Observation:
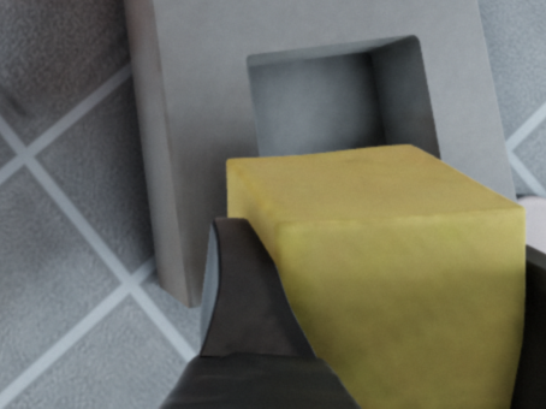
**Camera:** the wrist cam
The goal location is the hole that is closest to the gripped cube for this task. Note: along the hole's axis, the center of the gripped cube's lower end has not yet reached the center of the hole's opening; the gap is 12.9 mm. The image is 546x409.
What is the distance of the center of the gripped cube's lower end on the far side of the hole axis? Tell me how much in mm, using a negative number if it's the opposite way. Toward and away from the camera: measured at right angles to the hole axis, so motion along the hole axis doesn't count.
-12
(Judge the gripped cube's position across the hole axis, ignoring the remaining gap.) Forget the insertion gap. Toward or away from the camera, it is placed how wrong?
Too much toward the camera
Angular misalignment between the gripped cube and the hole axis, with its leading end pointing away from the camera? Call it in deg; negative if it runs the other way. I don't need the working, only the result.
6
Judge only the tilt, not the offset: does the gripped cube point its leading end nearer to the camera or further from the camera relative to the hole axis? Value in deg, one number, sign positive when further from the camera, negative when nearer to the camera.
6
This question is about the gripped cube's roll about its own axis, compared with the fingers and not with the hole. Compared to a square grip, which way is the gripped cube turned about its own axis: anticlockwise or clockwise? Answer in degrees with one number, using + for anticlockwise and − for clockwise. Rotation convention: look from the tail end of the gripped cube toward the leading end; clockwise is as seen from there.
7
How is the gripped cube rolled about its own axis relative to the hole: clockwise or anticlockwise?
Clockwise
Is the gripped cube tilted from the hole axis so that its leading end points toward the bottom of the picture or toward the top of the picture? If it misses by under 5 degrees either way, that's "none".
Up
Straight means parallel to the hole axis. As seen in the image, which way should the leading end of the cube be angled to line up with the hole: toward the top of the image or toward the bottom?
bottom
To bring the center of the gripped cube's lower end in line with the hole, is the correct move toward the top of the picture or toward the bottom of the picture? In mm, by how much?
Up, 20 mm
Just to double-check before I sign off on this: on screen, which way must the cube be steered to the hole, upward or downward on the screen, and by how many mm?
Upward, 20 mm
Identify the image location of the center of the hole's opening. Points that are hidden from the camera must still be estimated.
(348, 137)
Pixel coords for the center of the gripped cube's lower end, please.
(319, 242)
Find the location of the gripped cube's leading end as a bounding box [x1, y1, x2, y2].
[224, 143, 412, 338]
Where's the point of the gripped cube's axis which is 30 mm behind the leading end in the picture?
(383, 318)
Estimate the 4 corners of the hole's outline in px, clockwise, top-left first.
(243, 51), (418, 34), (453, 222), (272, 248)
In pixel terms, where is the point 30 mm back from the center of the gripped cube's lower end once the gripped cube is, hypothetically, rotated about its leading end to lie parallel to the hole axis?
(406, 259)
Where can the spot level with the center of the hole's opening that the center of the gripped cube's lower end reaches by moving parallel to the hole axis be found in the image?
(292, 236)
